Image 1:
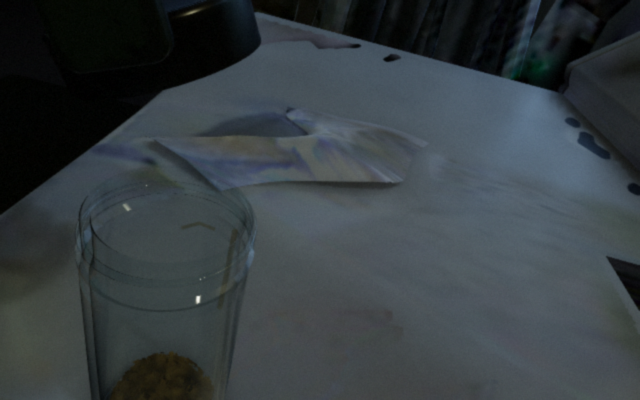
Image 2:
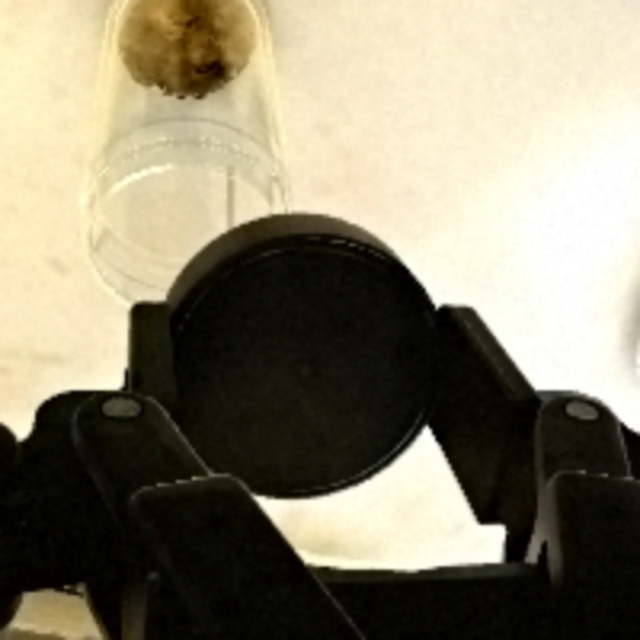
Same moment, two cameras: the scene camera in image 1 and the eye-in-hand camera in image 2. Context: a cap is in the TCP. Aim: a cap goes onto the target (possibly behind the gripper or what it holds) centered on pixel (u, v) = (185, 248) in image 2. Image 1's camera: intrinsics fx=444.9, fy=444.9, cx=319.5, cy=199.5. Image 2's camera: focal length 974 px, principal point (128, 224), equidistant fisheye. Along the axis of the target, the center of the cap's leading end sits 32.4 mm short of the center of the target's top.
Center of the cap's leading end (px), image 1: (168, 62)
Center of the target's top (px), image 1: (171, 208)
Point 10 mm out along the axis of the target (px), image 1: (172, 177)
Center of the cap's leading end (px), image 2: (292, 344)
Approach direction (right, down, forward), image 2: [0.07, -0.62, 0.78]
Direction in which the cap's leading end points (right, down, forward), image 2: [0.01, -0.27, 0.96]
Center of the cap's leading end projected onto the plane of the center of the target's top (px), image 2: (283, 233)
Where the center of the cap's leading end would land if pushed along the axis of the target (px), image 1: (166, 165)
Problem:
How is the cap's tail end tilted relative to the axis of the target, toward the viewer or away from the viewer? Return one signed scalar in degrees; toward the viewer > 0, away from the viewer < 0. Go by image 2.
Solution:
22
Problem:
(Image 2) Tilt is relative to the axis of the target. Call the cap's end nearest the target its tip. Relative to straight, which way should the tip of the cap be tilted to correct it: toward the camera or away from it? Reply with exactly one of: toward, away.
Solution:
toward
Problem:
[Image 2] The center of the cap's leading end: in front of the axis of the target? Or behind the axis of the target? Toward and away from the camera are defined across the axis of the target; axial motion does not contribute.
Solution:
In front
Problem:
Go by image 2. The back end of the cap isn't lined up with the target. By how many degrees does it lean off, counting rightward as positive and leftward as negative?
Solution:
+5°
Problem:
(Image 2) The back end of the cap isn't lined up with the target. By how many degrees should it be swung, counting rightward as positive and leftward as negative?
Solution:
-5°
